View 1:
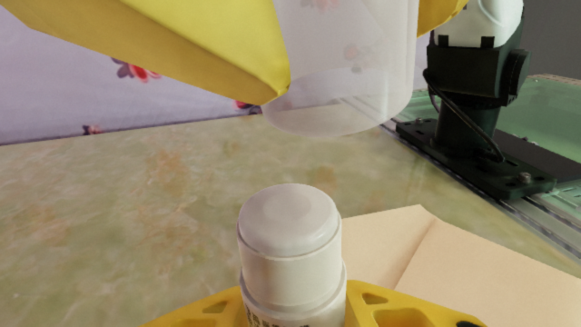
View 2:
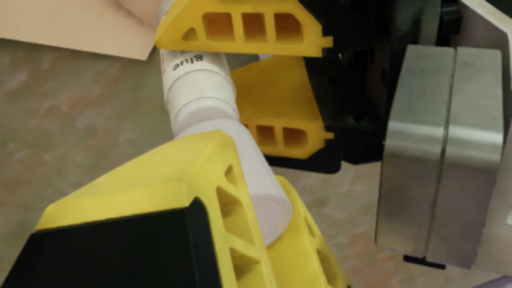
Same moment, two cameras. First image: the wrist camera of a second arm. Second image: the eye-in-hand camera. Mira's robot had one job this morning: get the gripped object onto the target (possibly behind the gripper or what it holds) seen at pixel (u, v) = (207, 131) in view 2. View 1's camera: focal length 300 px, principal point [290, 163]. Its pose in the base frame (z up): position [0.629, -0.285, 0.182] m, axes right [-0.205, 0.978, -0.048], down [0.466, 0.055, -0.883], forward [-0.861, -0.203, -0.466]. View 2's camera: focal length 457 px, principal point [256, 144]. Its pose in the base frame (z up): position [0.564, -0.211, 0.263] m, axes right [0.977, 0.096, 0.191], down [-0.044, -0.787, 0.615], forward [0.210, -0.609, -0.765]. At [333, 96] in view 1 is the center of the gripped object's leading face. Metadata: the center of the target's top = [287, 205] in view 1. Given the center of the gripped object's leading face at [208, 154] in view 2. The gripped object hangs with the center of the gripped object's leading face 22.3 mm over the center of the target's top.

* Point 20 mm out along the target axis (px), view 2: [214, 172]
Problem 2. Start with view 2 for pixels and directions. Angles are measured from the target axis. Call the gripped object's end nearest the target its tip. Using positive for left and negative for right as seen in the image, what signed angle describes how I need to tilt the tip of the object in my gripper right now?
-11°
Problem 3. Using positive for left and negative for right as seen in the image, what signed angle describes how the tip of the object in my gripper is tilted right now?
11°
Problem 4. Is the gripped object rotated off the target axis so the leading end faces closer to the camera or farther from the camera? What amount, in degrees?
Closer, 8°
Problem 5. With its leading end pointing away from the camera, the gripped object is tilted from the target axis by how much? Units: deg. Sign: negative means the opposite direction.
-8
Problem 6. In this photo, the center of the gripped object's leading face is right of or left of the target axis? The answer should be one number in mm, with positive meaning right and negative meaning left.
-1
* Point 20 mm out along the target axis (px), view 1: [282, 112]
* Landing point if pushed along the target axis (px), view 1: [331, 201]
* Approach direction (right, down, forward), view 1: [0.05, 0.88, 0.47]
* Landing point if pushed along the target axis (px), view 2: [200, 108]
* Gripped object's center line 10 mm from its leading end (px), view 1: [326, 37]
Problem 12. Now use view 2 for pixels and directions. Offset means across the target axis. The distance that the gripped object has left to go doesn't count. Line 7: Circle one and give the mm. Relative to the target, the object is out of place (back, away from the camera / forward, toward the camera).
Forward, toward the camera, 9 mm
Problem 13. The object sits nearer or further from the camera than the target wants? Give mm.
Nearer, 9 mm.
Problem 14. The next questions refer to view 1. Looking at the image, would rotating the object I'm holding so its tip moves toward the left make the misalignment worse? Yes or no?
No
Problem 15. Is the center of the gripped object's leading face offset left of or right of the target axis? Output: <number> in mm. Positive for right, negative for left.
9
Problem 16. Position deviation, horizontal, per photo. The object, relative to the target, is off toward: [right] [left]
Right
